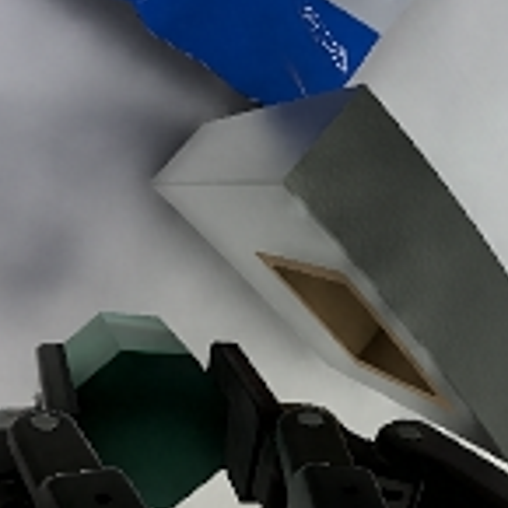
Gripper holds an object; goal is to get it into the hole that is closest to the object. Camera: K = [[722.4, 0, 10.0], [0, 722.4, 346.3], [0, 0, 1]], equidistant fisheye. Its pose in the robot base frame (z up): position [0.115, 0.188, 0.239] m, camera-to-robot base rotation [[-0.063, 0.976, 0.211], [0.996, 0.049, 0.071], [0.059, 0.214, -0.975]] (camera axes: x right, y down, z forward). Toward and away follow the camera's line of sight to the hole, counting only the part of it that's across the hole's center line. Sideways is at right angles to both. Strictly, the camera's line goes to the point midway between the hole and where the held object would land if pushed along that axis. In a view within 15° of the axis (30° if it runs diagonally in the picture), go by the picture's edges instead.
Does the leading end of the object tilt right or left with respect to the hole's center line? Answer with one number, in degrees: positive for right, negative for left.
+8

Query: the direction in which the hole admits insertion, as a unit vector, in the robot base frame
[-0.79, 0.62, 0.00]

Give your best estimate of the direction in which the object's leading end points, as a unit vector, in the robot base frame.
[-0.70, 0.71, 0.07]

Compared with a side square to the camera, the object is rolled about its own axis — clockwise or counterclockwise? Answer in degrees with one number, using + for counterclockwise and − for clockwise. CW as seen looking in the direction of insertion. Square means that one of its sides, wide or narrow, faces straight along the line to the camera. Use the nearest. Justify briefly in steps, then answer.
Across its leading end, its midline runs from (169, 328) to (214, 383)
Square to the camera, that would run from (168, 326) to (217, 386)
So it's rolled about 21° clockwise
=> -21

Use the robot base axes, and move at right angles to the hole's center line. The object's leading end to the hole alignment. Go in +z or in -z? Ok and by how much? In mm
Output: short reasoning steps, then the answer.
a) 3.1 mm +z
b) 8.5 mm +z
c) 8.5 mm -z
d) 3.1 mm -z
Move right ≈ 25.3 mm, along [0.55, 0.71, 0.44]
Move away from the camera ≈ 21.8 mm, along [0.27, 0.35, -0.90]
z: 25.3 × 0.44 + 21.8 × -0.9 = -8.5 mm
=> c

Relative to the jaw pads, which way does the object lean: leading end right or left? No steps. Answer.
right

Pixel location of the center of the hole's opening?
(351, 326)

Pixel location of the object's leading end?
(192, 356)

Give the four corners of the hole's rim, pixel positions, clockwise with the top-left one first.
(269, 263), (345, 284), (439, 399), (355, 358)

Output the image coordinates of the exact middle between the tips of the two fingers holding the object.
(135, 377)

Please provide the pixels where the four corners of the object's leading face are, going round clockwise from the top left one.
(154, 311), (189, 349), (238, 411), (195, 362)

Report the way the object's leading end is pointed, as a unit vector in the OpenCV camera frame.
[0.75, -0.64, -0.17]

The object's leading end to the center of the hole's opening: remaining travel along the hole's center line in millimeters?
36.0 mm

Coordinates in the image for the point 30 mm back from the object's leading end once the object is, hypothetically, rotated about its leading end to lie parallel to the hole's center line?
(107, 448)

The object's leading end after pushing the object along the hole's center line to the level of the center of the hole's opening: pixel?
(290, 245)
